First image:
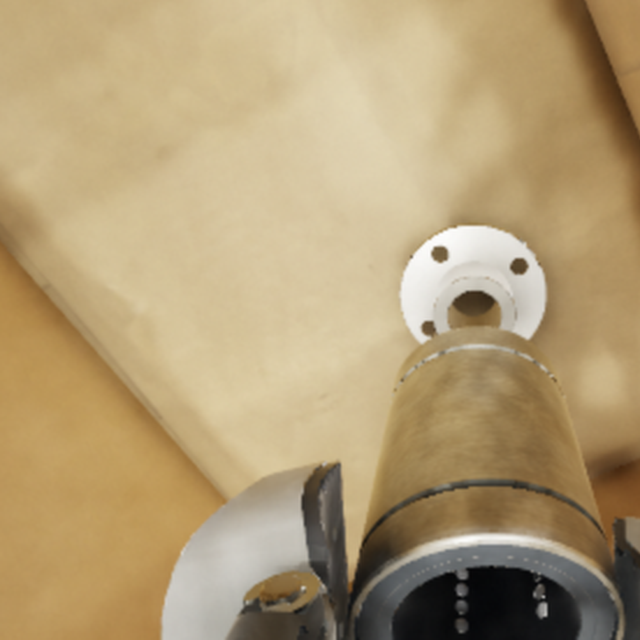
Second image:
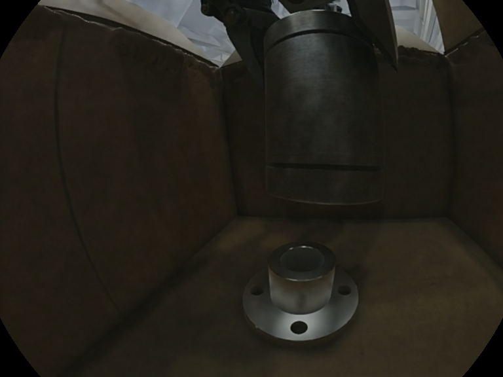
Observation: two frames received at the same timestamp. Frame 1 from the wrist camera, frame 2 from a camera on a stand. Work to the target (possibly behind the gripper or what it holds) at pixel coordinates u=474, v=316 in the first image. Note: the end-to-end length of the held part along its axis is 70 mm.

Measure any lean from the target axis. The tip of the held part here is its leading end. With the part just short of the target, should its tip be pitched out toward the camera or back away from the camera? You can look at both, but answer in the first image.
Back away from the camera

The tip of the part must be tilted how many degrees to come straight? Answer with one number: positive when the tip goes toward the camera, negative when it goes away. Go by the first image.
-8°

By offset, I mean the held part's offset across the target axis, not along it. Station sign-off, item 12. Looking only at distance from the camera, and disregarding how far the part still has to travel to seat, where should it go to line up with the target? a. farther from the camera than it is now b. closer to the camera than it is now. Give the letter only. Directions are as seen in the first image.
b
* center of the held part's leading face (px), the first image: (476, 399)
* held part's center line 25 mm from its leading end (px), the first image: (479, 457)
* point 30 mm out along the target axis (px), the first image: (476, 353)
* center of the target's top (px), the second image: (302, 257)
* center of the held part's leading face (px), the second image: (324, 191)
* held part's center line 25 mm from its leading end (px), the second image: (325, 133)
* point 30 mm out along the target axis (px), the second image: (301, 187)
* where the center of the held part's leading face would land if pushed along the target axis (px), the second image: (323, 239)
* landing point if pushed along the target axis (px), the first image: (475, 365)

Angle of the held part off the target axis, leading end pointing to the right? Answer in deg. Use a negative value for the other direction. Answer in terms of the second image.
-4

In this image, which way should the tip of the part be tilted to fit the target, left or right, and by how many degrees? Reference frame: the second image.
Right, 4 degrees
